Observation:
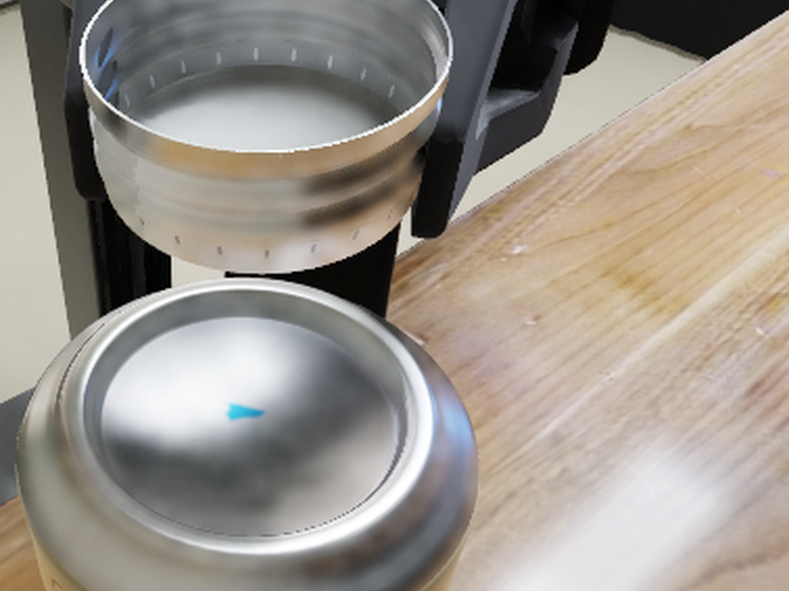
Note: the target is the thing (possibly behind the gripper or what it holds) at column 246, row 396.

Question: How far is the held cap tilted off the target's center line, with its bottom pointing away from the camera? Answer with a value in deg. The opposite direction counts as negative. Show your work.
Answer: Bottom at (260, 168)
10 mm back along its center line: (261, 96)
If it were straight, that would be at (264, 92)
The difference has a component of 3.5 px nearer to the camera
At about 4.64 px/mm, that's 3.5 / 4.64 = 0.8 mm
Its upper end leans asin(0.8 / 10) = 5° that way, so its bottom points further from the camera
Answer: 5

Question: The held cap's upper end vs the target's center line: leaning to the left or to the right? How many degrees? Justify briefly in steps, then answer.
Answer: Bottom at (260, 168)
10 mm back along its center line: (261, 96)
If it were straight, that would be at (264, 92)
The difference has a component of 2.1 px to the left
At about 9.05 px/mm, that's 2.1 / 9.05 = 0.2 mm
Its upper end leans asin(0.2 / 10) = 1° that way, so its bottom points to the right
Answer: left, 1°

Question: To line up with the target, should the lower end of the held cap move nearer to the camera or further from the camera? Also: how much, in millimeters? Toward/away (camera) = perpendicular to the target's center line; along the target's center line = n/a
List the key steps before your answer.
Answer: Bottom at (260, 168), target at (246, 396)
Gap along the axis ≈ 31.4 mm
Pushed straight in, it lands at (250, 353)
Its miss has a component of 43.2 px further from the camera
Scale that way ≈ 5.15 px/mm
Offset = 43.2 / 5.15 = 8.4 mm
Answer: nearer, 8.4 mm

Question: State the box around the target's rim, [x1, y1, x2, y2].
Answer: [86, 289, 409, 533]

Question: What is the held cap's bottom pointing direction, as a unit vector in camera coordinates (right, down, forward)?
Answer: [0.06, 0.63, 0.77]
